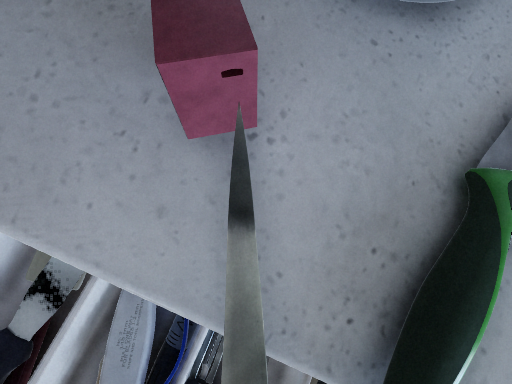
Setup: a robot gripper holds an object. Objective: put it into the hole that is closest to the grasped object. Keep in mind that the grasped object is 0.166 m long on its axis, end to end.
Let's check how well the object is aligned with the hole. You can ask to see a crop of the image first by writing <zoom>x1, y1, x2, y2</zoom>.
<zoom>160, 50, 350, 240</zoom>
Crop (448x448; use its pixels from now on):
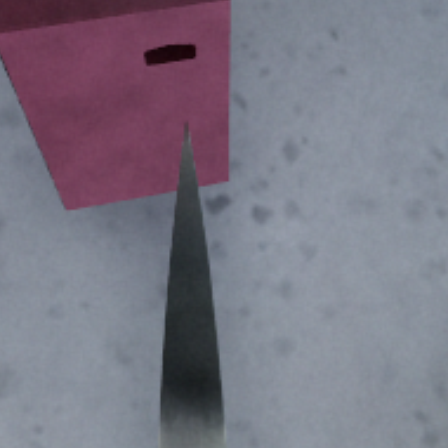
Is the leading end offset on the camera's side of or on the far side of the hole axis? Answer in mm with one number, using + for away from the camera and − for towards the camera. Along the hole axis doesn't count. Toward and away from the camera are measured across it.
4.0
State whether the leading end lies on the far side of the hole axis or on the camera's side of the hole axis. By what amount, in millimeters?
Far side, 4.0 mm
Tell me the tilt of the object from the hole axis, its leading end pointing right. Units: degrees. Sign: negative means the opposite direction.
12
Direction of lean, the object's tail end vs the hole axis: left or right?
Left
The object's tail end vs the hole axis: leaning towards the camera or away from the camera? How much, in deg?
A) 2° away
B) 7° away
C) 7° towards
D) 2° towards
B
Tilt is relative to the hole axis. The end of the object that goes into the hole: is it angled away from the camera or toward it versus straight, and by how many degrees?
Toward the camera, 7°
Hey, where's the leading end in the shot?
(186, 122)
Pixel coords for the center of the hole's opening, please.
(170, 53)
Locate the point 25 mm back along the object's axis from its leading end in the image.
(190, 357)
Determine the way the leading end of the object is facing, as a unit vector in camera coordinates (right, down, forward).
[-0.03, -0.96, 0.28]
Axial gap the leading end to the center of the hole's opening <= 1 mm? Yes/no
No
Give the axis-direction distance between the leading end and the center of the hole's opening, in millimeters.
5.3 mm
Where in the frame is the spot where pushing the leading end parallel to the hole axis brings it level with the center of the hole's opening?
(177, 86)
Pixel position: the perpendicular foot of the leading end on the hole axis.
(180, 90)
